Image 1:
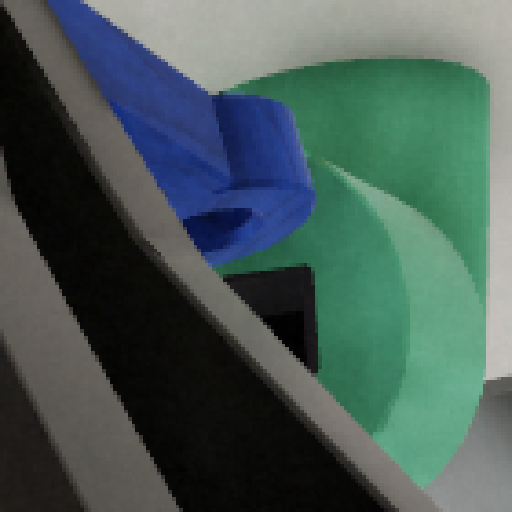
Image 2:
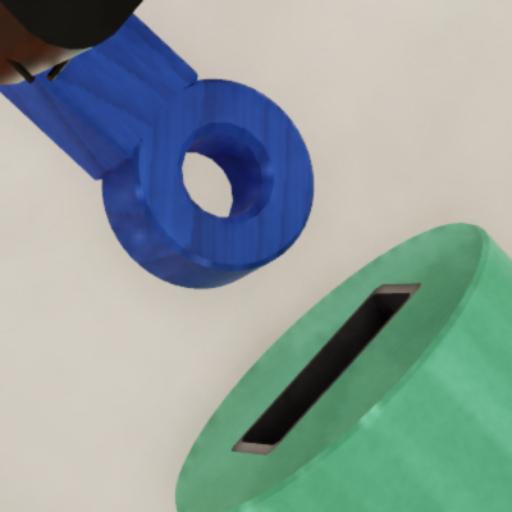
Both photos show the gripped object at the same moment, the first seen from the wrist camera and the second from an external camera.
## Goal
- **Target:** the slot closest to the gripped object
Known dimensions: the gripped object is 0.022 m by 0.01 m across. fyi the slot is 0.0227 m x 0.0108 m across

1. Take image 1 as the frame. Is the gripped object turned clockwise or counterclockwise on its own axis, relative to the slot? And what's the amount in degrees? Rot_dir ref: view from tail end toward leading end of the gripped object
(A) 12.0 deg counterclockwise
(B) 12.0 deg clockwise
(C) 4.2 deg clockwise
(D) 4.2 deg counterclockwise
A

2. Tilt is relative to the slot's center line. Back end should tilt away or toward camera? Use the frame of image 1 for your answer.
toward

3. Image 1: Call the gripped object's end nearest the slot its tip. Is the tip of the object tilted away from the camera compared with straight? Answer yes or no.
no

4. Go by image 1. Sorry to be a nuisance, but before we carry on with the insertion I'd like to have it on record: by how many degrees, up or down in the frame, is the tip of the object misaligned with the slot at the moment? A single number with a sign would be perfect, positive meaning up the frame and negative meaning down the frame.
-4.1°

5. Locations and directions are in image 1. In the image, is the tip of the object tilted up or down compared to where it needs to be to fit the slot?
down

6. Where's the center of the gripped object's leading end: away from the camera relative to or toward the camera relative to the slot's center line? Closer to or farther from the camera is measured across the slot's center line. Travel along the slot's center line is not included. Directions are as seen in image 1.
Toward

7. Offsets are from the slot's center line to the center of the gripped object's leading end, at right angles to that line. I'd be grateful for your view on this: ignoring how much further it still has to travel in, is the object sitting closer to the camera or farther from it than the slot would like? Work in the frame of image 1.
closer
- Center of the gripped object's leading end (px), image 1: [238, 212]
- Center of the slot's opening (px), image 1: [202, 334]
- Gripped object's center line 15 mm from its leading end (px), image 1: [178, 176]
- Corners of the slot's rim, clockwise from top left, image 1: [102, 297], [299, 271], [307, 370], [106, 392]
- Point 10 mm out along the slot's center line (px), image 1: [166, 325]
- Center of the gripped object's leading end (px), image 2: [278, 250]
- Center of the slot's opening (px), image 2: [325, 367]
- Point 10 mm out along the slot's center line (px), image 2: [263, 303]
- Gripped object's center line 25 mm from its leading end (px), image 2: [116, 99]
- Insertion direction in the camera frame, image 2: [0.69, 0.70, 0.17]
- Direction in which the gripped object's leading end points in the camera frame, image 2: [0.73, 0.67, 0.09]
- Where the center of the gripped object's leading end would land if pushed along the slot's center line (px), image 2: [338, 312]
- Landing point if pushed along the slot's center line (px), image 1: [270, 225]

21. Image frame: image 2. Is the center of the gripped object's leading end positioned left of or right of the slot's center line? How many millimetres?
Right, 5.3 mm

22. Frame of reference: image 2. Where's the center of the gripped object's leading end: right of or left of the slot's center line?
Right
